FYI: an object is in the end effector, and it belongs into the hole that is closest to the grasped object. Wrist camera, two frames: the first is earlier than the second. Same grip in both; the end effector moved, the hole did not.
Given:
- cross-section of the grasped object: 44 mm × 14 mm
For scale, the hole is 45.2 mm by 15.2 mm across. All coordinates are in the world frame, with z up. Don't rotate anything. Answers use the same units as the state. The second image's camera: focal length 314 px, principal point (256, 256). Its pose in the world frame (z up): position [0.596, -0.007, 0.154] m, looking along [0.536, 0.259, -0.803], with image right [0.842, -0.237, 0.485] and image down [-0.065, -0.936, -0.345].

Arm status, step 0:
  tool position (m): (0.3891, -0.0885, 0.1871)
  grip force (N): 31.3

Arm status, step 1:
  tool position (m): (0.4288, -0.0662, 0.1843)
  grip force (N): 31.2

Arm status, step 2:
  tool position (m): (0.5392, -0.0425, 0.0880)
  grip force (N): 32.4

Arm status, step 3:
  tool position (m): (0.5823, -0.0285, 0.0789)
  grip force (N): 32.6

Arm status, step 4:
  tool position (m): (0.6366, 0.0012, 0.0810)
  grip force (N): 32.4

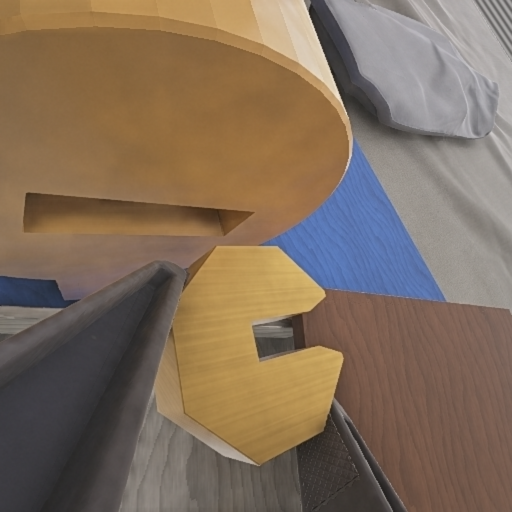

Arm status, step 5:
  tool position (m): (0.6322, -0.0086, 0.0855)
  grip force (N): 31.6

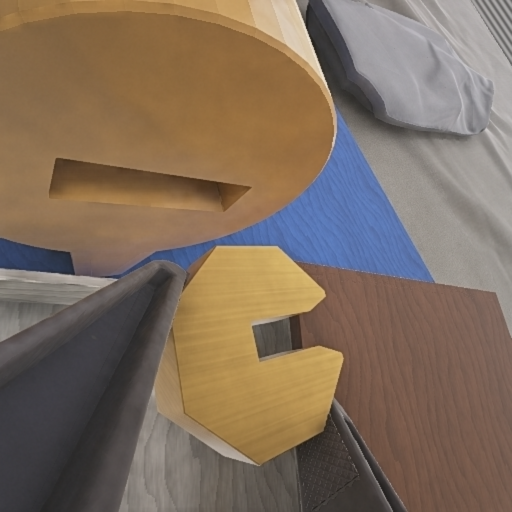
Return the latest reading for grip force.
31.6 N
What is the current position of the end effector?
(0.6322, -0.0086, 0.0855)
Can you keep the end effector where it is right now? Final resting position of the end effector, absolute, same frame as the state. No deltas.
(0.6322, -0.0086, 0.0855)
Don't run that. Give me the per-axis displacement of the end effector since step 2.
(0.0930, 0.0339, -0.0025)
